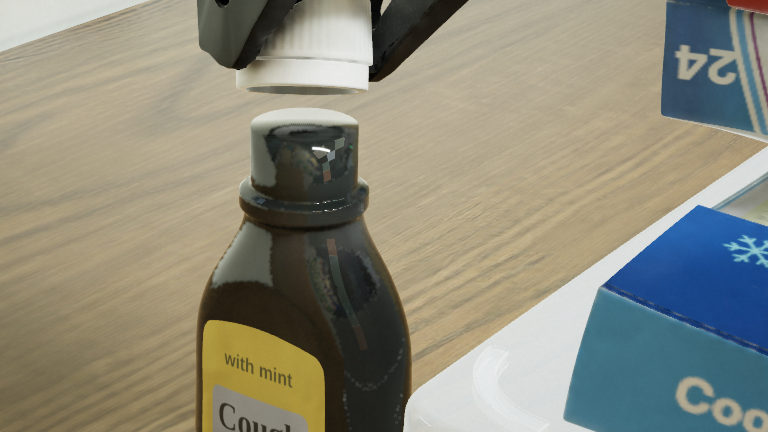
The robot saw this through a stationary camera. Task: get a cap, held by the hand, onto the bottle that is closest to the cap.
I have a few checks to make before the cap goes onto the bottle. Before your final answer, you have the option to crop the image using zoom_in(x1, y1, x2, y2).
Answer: zoom_in(190, 0, 420, 230)
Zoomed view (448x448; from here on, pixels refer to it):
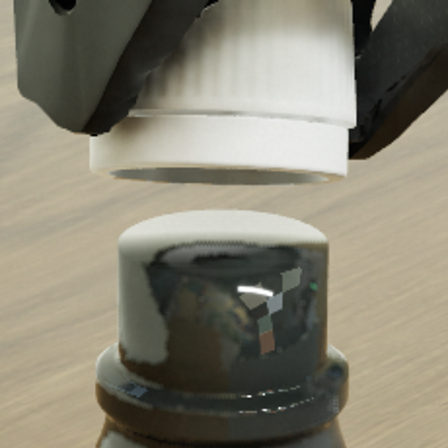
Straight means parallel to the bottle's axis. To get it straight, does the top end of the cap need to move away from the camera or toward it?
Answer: Toward
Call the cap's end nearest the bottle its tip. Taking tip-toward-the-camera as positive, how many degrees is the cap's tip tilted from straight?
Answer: 22.6 degrees
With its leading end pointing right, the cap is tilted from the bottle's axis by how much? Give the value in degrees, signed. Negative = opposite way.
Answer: -1.1
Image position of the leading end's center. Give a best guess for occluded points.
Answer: x=218, y=176
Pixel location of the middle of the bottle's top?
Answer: x=223, y=243
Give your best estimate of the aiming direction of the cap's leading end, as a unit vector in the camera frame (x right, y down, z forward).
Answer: [-0.03, 1.00, -0.02]
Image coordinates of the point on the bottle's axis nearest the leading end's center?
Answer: x=223, y=174
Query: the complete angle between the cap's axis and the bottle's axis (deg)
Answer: 22.6 deg
